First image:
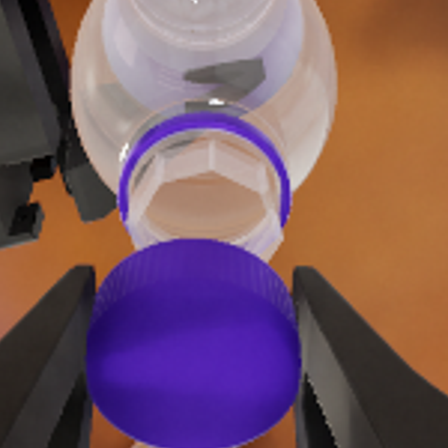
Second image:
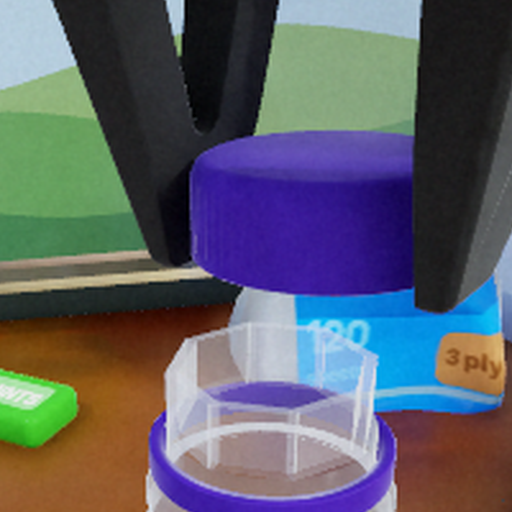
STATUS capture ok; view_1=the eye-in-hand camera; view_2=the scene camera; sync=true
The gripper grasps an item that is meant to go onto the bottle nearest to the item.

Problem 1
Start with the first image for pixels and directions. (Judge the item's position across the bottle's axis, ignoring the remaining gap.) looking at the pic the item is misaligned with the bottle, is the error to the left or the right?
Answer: to the left

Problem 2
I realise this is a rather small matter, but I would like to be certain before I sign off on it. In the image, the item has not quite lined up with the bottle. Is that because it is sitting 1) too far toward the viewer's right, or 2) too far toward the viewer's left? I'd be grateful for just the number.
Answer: 2

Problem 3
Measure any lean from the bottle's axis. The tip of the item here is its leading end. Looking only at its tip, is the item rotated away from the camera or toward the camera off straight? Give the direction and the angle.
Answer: Toward the camera, 3°

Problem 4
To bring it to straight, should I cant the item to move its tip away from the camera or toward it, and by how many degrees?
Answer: Tip away from the camera, 3°

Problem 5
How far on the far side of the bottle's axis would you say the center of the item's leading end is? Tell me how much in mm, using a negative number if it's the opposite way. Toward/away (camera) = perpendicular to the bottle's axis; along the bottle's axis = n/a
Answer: +8.0

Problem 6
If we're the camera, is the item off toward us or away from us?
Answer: away from us
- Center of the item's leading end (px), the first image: (193, 320)
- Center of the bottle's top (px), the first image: (205, 232)
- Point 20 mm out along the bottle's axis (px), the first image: (205, 315)
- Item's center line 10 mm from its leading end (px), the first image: (192, 371)
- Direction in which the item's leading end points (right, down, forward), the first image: [0.02, -0.42, 0.91]
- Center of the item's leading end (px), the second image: (320, 253)
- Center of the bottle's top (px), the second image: (271, 363)
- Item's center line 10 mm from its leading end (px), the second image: (327, 166)
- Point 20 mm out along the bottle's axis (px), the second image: (277, 194)
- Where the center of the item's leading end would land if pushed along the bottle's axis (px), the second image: (315, 340)
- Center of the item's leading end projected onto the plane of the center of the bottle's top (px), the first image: (193, 275)
